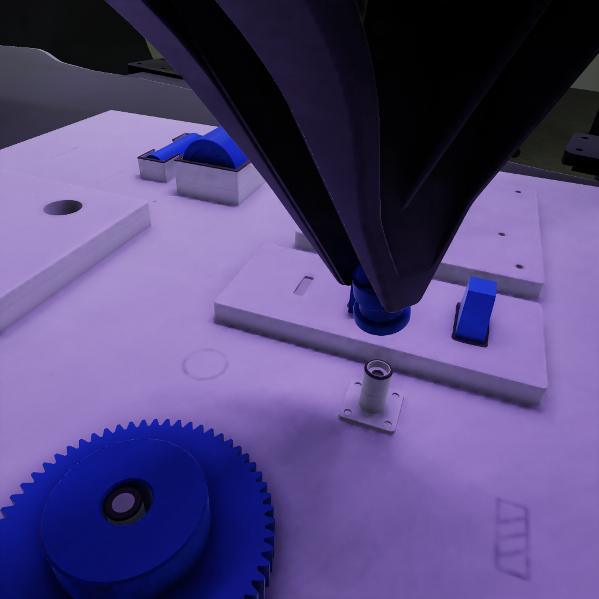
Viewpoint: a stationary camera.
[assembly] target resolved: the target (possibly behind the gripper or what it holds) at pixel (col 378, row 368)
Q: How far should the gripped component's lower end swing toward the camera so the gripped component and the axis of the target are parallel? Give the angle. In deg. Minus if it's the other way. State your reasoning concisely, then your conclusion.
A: Lower end at (381,315)
10 mm back along its center line: (380,288)
If it were straight, that would be at (387,284)
The difference has a component of 4.6 px toward the camera
At about 2.15 px/mm, that's 4.6 / 2.15 = 2.1 mm
Its tail end leans asin(2.1 / 10) = 12° that way, so its lower end points away from the camera
So: 12
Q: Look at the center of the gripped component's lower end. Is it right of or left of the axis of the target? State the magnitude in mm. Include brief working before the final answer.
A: Lower end at (381,315), target at (378,368)
Gap along the axis ≈ 21.3 mm
Pushed straight on, it lands at (371,374)
Its miss has a component of 6.2 px left
Scale that way ≈ 3.48 px/mm
Offset = 6.2 / 3.48 = 1.8 mm
So: left, 1.8 mm
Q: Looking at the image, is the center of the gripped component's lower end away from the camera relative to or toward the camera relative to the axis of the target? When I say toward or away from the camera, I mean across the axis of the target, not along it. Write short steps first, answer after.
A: Lower end at (381,315), target at (378,368)
Gap along the axis ≈ 21.3 mm
Pushed straight on, it lands at (371,374)
Its miss has a component of 7.3 px toward the camera
Scale that way ≈ 2.32 px/mm
Offset = 7.3 / 2.32 = 3.1 mm
So: toward
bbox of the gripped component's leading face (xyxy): [353, 295, 410, 337]
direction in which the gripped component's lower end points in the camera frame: [0.15, 0.69, 0.70]
